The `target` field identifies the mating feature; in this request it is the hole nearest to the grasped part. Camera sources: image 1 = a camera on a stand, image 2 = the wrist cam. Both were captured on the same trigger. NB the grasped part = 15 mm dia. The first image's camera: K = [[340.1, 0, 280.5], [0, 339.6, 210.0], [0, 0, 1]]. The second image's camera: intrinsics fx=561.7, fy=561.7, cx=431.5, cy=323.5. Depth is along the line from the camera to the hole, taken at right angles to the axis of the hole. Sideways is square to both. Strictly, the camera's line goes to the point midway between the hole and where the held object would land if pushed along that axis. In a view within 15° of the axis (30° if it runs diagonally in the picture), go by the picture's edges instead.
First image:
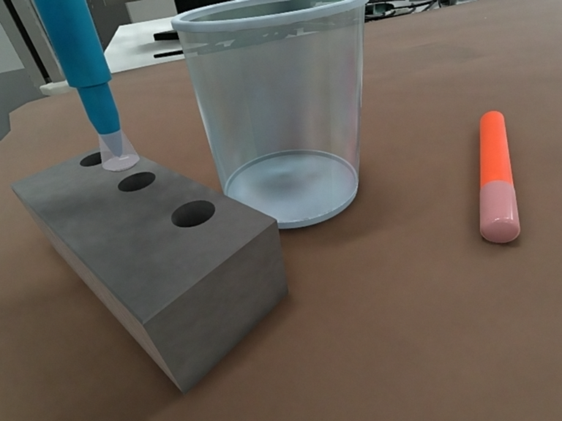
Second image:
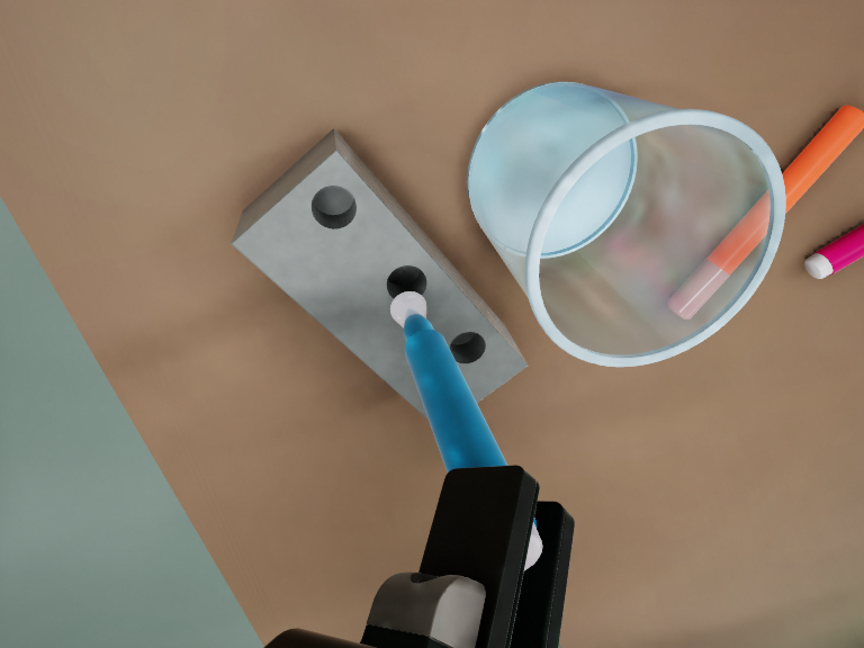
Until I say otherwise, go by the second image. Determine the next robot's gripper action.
Tilt the grasped part's back end 3 degrees to the left, pivoting on its leading end. Move the grasped part 2.3 mm to the right and 4.2 mm toward the viewer. Then guide it straight in.
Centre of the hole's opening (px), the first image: (136, 181)
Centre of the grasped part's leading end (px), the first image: (122, 166)
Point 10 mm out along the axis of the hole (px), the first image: (128, 162)
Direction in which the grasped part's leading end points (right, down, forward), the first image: [0.08, 0.83, 0.56]
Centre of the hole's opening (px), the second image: (406, 284)
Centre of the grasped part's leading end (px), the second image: (407, 306)
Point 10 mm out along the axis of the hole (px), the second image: (410, 294)
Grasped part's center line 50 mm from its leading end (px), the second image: (434, 370)
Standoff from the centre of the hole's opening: 10.8 mm
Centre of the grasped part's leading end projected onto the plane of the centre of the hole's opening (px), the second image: (404, 294)
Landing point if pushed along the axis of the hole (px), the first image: (132, 187)
